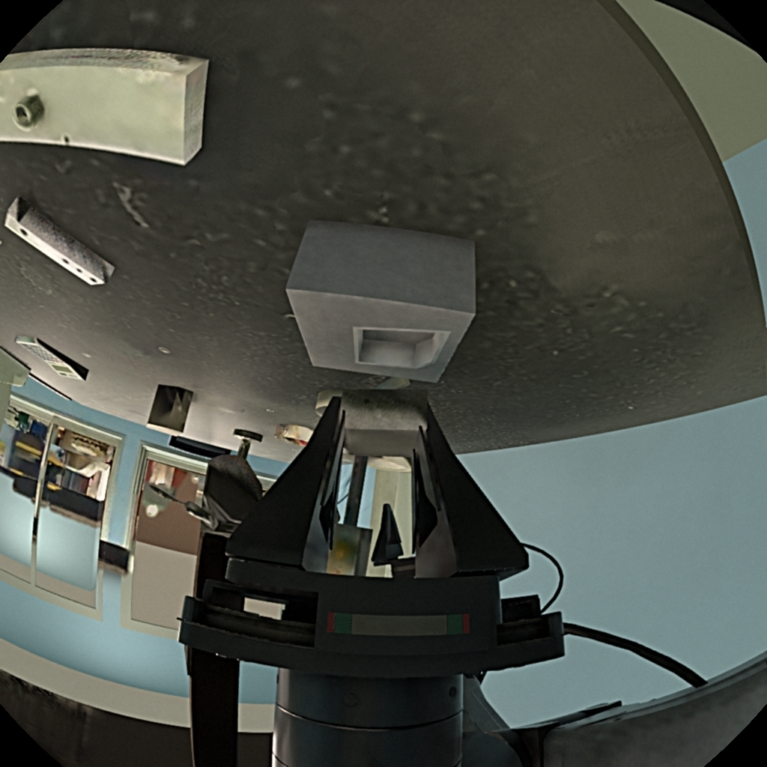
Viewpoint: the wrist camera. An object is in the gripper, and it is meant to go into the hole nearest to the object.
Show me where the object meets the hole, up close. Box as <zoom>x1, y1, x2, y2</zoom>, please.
<zoom>280, 290, 490, 500</zoom>
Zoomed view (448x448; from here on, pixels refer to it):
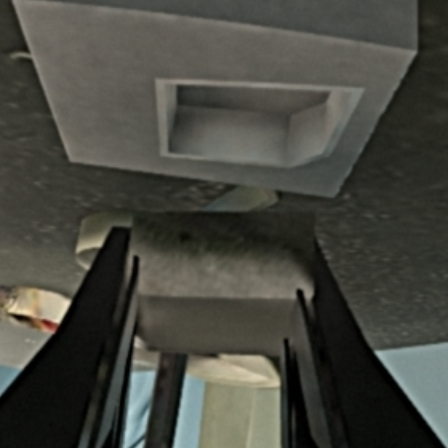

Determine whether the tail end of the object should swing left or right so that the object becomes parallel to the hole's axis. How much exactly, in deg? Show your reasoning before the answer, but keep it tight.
Leading end at (218, 238)
20 mm back along its center line: (212, 335)
If it were straight, that would be at (204, 335)
The difference has a component of 7.3 px right
At about 5.14 px/mm, that's 7.3 / 5.14 = 1.4 mm
Its tail end leans asin(1.4 / 20) = 4° that way, so its leading end points left
So: left, 4°

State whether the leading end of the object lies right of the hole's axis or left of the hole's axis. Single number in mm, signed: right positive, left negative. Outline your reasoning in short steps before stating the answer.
Leading end at (218, 238), hole at (249, 126)
Gap along the axis ≈ 25.9 mm
Pushed straight in, it lands at (233, 123)
Its miss has a component of 15.7 px left
Scale that way ≈ 4.66 px/mm
Offset = 15.7 / 4.66 = 3.4 mm
So: -3.4

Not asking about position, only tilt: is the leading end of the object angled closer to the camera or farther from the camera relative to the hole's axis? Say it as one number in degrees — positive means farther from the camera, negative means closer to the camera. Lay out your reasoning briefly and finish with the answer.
Leading end at (218, 238)
20 mm back along its center line: (212, 335)
If it were straight, that would be at (204, 335)
The difference has a component of 0.4 px closer to the camera
At about 0.78 px/mm, that's 0.4 / 0.78 = 0.5 mm
Its tail end leans asin(0.5 / 20) = 1° that way, so its leading end points farther from the camera
So: 1
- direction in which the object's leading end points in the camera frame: [0.06, -0.93, 0.36]
